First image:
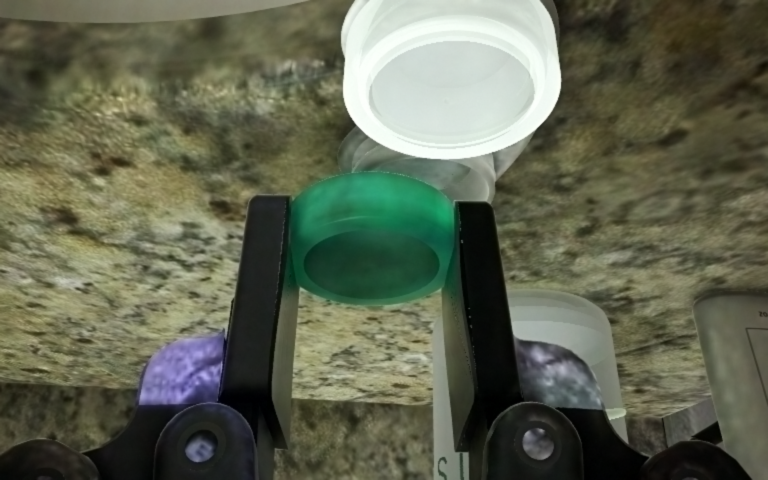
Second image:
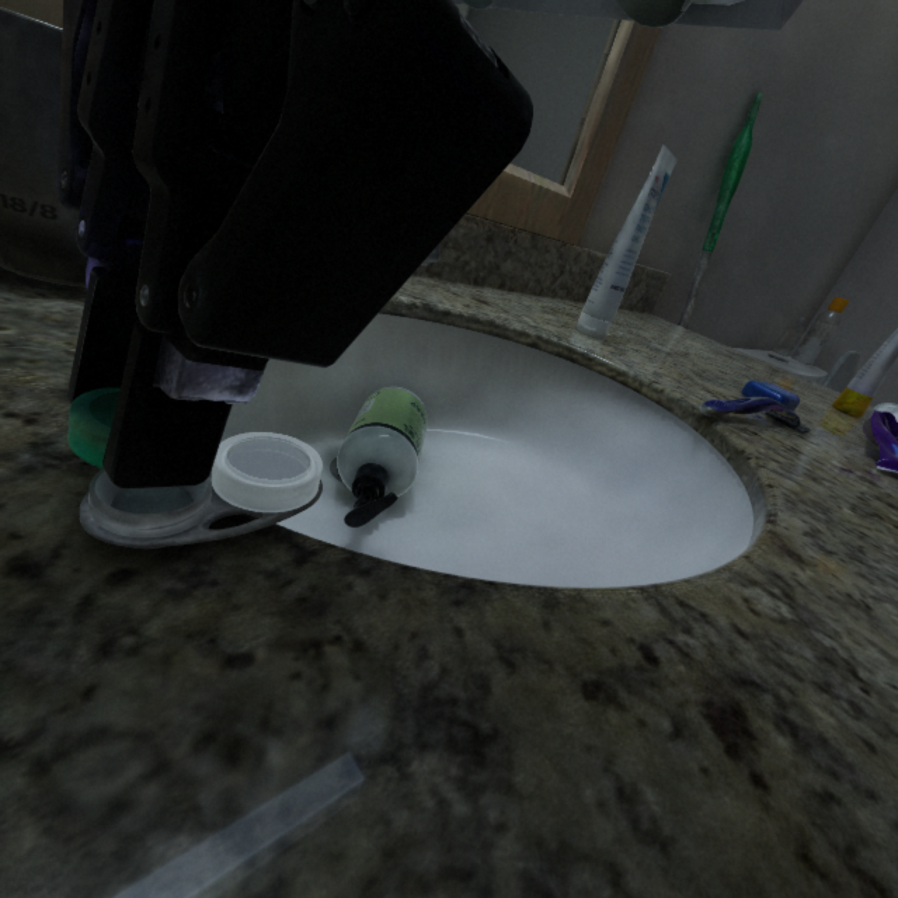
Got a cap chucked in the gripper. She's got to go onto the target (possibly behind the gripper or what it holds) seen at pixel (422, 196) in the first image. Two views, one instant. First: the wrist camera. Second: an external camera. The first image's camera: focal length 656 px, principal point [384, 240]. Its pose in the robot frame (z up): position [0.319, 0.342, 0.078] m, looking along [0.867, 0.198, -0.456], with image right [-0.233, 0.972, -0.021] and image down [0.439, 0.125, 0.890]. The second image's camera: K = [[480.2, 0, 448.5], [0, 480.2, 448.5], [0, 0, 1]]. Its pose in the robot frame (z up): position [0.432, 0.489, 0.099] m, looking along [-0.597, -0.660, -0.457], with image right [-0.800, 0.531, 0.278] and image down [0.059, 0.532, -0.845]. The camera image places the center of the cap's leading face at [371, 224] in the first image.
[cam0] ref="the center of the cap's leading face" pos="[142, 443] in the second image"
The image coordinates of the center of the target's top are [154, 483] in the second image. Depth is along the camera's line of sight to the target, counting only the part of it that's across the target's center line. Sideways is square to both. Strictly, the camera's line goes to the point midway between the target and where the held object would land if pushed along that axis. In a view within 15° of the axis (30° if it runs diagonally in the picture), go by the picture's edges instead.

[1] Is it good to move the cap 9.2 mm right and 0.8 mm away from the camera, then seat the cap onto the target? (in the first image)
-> Not yet. Tilt the cap's rear end 5.9 deg away from the camera, pivoting on its leading end. Then make that move, and guide it straight on.
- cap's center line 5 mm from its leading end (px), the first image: [371, 247]
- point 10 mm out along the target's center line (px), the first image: [423, 244]
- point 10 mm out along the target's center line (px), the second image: [153, 450]
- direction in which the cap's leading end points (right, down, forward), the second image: [-0.36, 0.84, 0.39]
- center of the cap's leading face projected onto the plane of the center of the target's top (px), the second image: [143, 463]
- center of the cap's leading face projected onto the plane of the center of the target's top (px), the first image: [372, 193]

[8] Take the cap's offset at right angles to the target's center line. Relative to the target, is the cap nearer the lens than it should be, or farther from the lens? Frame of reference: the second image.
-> Farther

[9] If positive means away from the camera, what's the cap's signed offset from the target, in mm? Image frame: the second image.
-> +9.0 mm
